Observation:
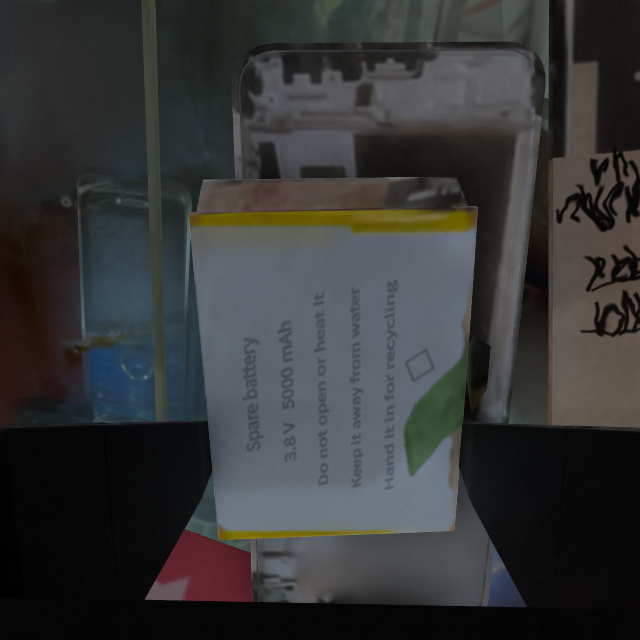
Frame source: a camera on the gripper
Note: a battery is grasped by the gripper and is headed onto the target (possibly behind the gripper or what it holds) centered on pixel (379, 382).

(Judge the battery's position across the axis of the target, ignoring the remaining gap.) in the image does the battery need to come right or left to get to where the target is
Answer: right
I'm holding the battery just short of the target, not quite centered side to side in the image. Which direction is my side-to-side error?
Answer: Leftward.
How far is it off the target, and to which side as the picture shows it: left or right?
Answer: 10.0 mm to the left
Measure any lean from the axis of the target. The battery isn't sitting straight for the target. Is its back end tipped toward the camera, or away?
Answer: Away
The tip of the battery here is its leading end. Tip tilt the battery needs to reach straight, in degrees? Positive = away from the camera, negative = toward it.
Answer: +2.1°
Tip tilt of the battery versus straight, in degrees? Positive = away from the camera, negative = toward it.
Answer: -2.1°
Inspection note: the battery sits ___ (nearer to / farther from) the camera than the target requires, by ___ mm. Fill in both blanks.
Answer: Nearer to, 6.5 mm
